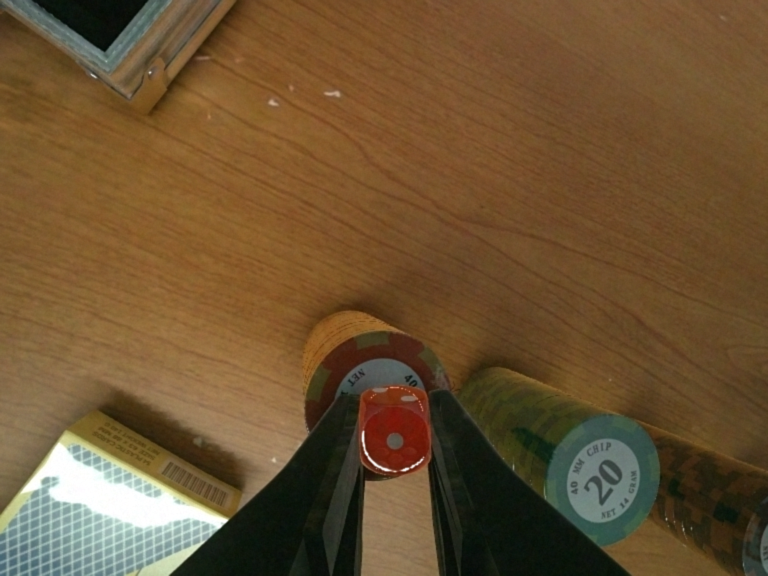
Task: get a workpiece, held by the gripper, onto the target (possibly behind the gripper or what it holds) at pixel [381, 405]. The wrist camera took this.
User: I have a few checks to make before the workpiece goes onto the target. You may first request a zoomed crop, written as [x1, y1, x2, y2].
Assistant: [280, 270, 560, 550]
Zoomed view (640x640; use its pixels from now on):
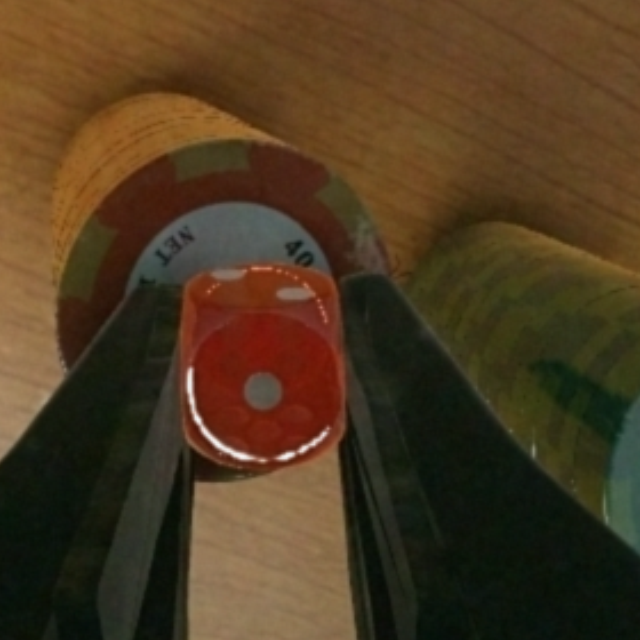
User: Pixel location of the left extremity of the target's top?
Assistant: (54, 322)
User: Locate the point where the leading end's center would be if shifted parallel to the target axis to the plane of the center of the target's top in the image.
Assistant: (257, 324)
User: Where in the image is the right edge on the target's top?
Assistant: (394, 299)
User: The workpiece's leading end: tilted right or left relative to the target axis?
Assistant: Right
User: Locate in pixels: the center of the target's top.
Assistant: (231, 310)
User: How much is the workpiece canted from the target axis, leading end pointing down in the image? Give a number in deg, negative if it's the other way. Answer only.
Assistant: -2
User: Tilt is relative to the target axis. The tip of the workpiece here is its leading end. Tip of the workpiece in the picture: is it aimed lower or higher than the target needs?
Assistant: higher
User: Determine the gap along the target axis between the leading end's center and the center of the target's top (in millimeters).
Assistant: 2.1
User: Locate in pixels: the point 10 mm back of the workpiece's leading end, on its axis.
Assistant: (262, 366)
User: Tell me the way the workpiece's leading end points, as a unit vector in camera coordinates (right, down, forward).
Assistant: [0.02, -0.05, 1.00]
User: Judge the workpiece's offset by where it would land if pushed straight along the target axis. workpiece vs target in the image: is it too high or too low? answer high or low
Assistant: low
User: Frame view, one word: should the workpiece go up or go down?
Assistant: up
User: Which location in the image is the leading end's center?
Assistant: (261, 330)
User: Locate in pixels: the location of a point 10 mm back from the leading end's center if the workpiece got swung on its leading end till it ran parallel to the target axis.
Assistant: (284, 362)
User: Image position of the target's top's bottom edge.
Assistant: (231, 482)
